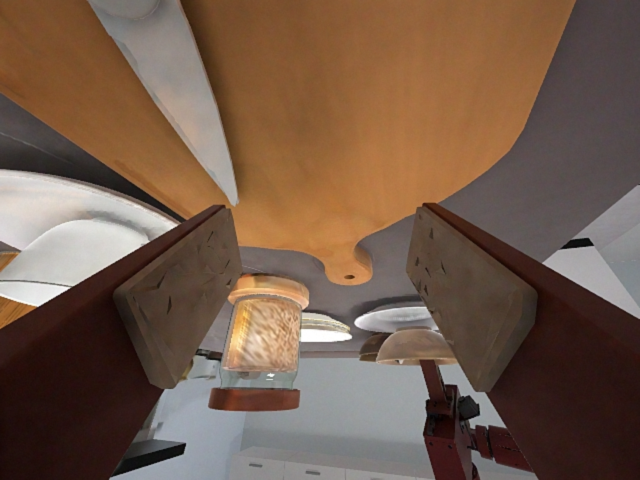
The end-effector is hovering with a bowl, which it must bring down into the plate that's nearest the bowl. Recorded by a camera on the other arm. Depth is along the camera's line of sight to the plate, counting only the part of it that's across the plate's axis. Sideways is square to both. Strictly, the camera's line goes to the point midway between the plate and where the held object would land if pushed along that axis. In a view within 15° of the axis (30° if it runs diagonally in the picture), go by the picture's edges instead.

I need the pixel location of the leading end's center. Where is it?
(413, 329)
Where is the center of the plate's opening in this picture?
(408, 322)
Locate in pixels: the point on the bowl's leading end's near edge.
(412, 325)
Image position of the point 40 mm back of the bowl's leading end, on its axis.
(418, 356)
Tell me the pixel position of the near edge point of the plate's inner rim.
(405, 308)
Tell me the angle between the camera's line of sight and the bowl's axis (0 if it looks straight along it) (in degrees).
80°
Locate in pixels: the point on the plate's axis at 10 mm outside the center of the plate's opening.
(409, 329)
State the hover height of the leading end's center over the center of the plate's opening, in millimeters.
8.5 mm
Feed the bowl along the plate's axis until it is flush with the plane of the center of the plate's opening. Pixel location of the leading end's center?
(412, 324)
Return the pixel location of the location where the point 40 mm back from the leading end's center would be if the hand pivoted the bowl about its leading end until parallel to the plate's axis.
(418, 356)
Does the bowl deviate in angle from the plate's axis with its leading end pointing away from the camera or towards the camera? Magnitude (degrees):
0°
